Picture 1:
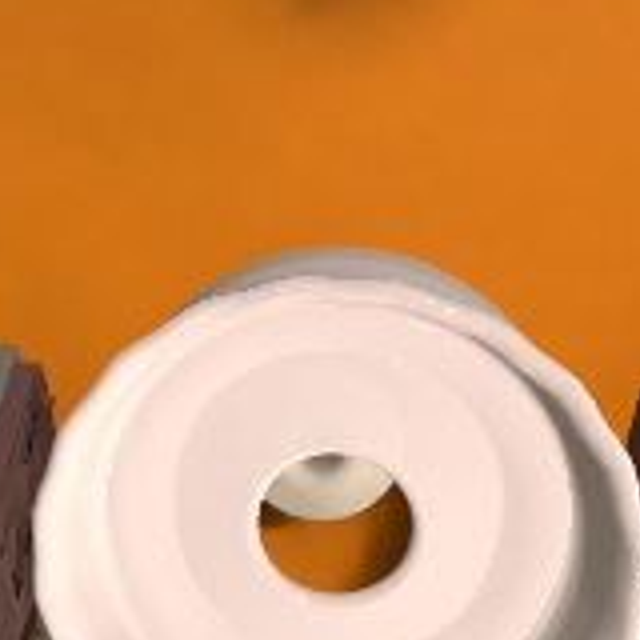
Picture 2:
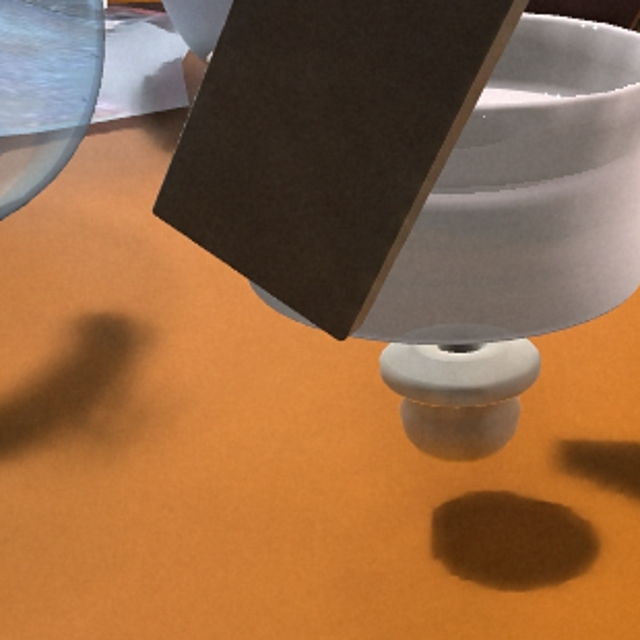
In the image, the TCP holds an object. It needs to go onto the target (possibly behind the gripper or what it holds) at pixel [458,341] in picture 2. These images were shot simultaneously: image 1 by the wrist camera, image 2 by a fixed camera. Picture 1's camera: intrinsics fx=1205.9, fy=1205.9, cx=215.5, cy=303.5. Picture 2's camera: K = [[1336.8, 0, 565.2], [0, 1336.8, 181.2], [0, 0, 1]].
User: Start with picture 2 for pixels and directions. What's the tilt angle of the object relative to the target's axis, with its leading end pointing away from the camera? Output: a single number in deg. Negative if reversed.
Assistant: +1

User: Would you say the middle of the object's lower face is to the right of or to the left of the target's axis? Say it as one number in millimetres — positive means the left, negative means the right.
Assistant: +1

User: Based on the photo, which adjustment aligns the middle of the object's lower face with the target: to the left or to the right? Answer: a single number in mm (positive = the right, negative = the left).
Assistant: +1

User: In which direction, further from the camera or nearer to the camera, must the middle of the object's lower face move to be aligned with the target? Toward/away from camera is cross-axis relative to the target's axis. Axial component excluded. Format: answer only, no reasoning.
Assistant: Nearer

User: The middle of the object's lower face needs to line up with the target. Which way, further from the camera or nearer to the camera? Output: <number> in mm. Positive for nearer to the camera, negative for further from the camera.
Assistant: +2
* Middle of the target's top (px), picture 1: (319, 447)
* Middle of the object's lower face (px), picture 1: (336, 460)
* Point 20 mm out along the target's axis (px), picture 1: (316, 534)
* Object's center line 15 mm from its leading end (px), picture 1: (334, 531)
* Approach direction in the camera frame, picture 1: [0.10, -0.25, 0.96]
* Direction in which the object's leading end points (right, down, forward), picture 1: [0.11, -0.27, 0.96]
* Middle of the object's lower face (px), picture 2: (448, 265)
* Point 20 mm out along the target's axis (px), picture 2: (457, 160)
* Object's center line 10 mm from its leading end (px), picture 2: (447, 175)
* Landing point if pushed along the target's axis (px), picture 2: (448, 333)
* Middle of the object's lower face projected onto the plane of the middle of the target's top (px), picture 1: (336, 431)
